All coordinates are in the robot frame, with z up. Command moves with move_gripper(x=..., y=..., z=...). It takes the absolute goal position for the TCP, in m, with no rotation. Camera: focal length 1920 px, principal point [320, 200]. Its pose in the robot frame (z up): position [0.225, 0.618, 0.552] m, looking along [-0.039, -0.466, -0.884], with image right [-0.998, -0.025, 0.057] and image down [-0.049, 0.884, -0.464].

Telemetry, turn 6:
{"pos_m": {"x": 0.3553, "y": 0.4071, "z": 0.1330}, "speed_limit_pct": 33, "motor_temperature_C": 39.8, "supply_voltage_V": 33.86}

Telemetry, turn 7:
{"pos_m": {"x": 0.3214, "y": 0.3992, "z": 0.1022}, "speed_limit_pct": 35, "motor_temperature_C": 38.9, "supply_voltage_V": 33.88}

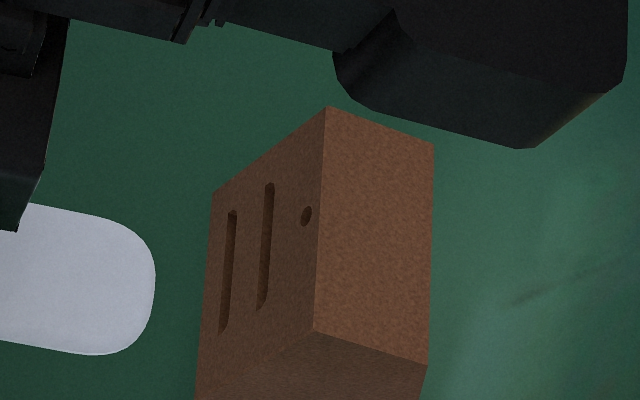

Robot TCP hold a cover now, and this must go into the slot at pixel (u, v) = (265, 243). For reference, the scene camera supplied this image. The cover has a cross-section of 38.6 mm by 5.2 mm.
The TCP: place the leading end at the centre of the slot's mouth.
move_gripper(x=0.2920, y=0.3764, z=0.0904)
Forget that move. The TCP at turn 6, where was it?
{"x": 0.3553, "y": 0.4071, "z": 0.1330}
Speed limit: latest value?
35%
